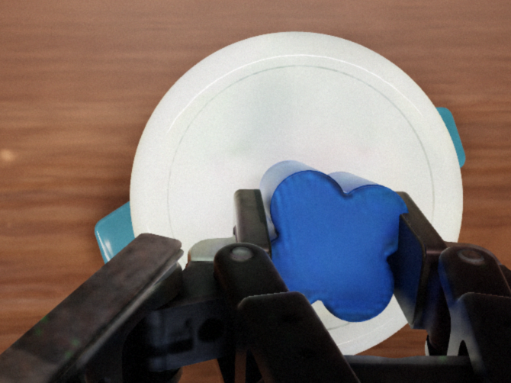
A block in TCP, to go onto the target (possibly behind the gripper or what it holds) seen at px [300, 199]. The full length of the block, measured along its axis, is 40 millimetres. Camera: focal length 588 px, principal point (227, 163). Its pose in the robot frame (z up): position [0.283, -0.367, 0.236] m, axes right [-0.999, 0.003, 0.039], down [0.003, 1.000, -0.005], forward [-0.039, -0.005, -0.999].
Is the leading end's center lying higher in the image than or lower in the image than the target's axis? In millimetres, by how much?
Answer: lower, 6.5 mm
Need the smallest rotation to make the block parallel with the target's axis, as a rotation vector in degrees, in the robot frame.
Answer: [4, -1, 0]
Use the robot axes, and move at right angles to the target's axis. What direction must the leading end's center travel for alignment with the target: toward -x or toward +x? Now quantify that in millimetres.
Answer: +x, 0.9 mm
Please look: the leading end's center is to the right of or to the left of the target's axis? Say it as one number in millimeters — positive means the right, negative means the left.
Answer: 0.9
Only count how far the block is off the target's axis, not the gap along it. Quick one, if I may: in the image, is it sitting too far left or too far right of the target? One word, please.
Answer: right
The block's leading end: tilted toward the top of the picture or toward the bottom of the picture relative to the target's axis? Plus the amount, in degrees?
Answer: up, 4 degrees
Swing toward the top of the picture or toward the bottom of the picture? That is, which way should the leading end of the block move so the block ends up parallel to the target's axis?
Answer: down
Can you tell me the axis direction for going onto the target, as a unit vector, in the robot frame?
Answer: [0.00, 0.00, -1.00]
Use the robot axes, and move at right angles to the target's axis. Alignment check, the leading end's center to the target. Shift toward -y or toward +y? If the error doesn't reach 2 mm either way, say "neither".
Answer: -y
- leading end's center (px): (308, 221)
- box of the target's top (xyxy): [140, 41, 457, 358]
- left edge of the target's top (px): (140, 199)
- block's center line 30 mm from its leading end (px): (325, 239)
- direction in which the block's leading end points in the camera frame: [-0.02, -0.07, 1.00]
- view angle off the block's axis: 13 degrees
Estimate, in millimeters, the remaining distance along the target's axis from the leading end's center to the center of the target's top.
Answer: Can't tell exactly when looking along the axis: roughly 0 to 15 mm. A look from the side would settle it.
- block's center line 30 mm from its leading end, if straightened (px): (327, 231)
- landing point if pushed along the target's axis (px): (303, 218)
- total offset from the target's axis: 6.5 mm
